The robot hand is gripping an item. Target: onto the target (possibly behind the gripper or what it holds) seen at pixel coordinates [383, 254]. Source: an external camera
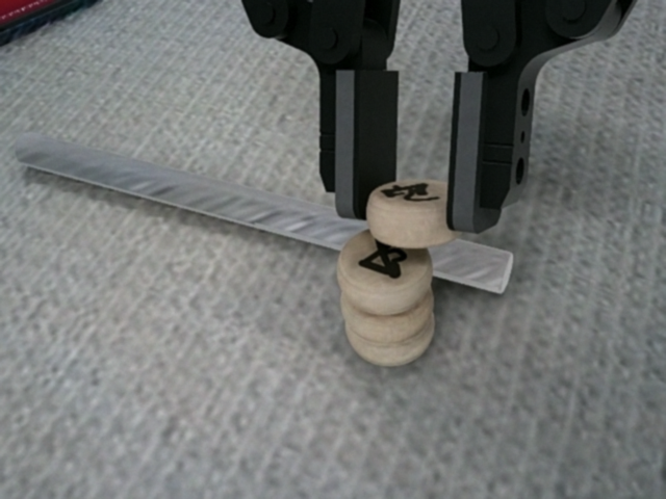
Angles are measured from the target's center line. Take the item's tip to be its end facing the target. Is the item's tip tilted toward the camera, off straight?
Yes.
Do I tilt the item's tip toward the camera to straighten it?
No.
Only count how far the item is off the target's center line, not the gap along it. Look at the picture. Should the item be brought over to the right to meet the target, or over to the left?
left
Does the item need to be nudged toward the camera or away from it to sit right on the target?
Toward it
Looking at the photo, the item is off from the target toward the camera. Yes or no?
No
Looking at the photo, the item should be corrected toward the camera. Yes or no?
Yes
